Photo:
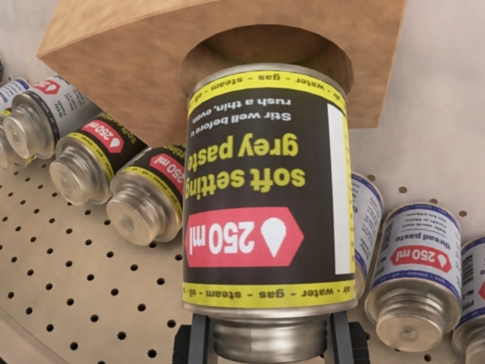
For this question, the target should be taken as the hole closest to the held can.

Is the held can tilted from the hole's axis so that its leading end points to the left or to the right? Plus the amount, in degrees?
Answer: 0 degrees
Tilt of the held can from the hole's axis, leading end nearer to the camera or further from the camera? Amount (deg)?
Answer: nearer, 3 degrees
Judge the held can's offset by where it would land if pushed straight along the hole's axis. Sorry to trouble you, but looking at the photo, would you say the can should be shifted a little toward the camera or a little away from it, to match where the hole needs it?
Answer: toward
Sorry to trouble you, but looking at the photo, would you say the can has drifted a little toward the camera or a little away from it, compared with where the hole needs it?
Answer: away
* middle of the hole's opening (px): [266, 83]
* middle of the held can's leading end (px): [267, 106]
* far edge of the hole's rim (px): [266, 123]
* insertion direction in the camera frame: [-0.02, -0.98, 0.18]
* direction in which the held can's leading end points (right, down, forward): [-0.02, -0.99, 0.12]
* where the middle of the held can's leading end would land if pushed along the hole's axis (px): [267, 95]
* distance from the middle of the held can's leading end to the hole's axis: 9.0 mm
